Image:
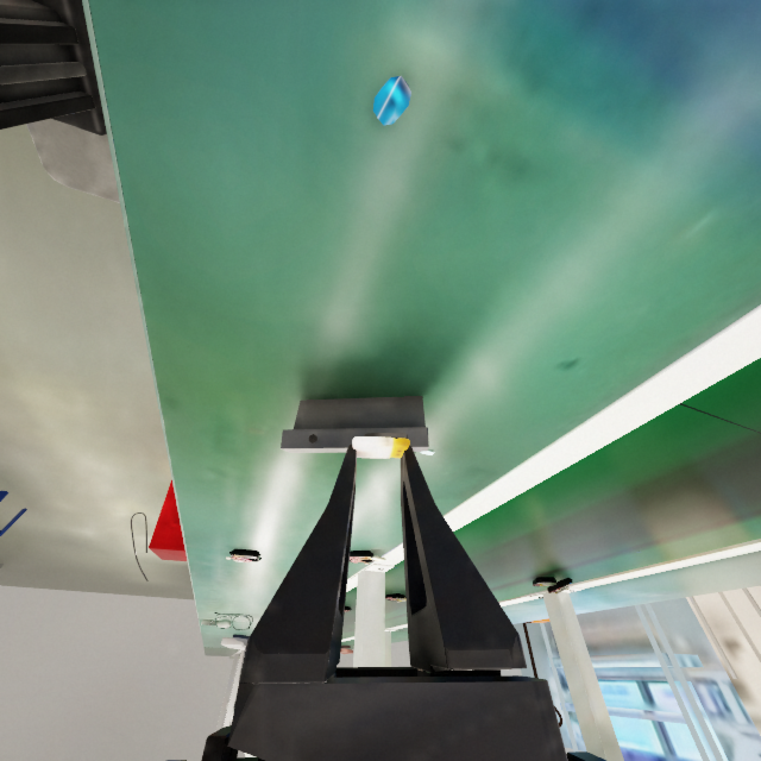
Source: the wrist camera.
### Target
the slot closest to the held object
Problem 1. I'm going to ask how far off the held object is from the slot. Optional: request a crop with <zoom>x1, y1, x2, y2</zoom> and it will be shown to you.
<zoom>340, 410, 460, 530</zoom>
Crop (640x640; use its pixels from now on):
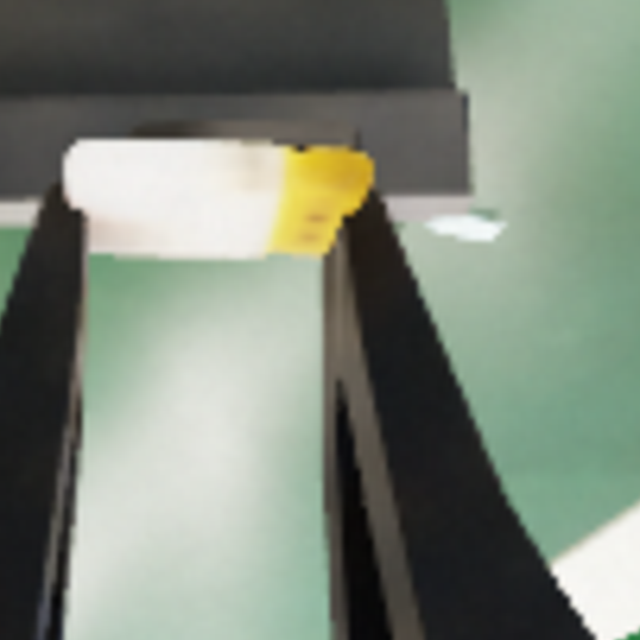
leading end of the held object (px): [206, 241]
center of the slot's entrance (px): [243, 145]
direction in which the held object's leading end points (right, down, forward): [-0.05, 0.49, 0.87]

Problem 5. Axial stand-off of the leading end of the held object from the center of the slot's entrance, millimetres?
Hard to tell from nearly end-on: probably 16 to 36 mm. A side view would help.
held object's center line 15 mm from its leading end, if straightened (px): [191, 215]
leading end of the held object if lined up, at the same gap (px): [221, 80]
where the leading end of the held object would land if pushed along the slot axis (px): [231, 281]

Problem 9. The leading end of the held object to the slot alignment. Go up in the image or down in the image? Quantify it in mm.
14.4 mm up

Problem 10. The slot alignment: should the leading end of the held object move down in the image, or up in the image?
up

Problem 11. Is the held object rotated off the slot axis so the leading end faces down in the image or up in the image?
down

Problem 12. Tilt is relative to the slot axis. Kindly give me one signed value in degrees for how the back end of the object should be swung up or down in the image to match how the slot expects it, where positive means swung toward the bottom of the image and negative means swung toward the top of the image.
+9°

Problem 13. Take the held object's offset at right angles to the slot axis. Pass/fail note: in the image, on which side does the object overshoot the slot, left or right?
Left

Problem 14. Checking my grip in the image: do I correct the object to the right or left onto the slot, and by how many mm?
Right, 1.3 mm

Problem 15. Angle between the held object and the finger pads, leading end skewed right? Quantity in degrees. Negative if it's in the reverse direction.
0
